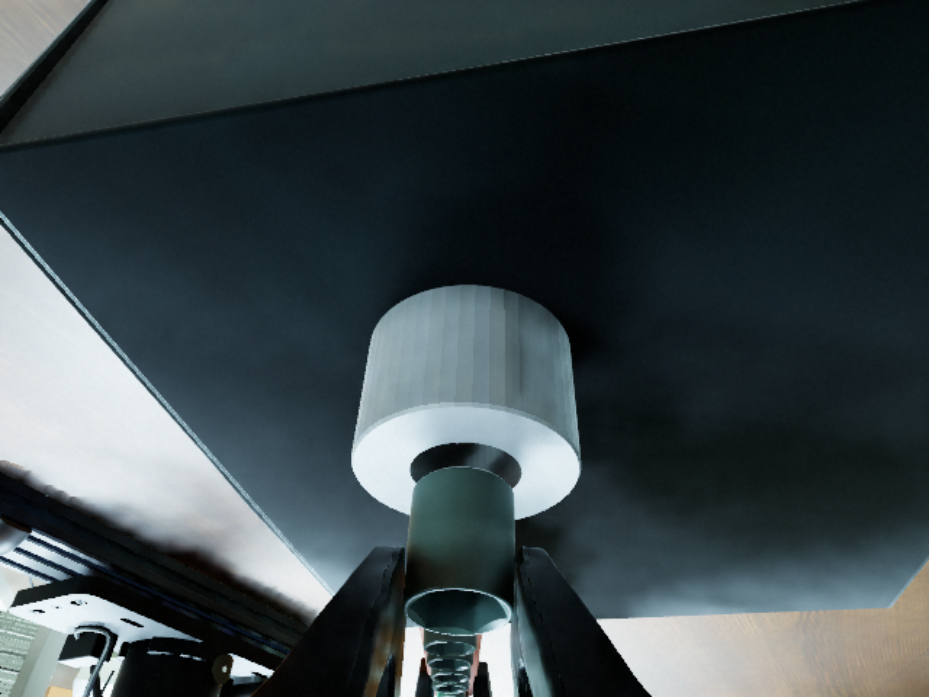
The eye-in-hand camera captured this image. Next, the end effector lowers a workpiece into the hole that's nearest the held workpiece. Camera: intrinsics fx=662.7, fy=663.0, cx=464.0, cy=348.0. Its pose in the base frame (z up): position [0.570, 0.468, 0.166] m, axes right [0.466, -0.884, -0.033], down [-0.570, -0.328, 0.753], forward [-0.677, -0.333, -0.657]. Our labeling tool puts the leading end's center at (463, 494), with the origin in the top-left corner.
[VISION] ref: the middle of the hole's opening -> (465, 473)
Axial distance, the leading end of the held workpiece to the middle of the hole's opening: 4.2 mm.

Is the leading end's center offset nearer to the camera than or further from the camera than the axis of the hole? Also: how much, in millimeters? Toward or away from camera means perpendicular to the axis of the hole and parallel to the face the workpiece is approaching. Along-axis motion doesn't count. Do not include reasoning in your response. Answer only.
nearer, 1 mm
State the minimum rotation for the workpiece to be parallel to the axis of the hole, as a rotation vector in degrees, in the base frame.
[2, -3, 0]
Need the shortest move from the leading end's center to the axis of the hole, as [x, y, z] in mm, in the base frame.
[-0.6, -0.6, 0.0]
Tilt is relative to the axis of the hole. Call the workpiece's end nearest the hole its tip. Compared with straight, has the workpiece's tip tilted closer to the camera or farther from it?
Farther from the camera.
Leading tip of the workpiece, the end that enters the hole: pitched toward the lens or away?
Away
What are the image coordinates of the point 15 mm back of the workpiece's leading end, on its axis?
(459, 585)
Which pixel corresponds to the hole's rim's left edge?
(409, 471)
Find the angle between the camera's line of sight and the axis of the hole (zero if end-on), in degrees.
60°
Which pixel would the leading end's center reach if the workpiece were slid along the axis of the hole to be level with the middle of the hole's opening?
(464, 470)
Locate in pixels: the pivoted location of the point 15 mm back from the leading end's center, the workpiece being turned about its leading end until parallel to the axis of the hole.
(459, 588)
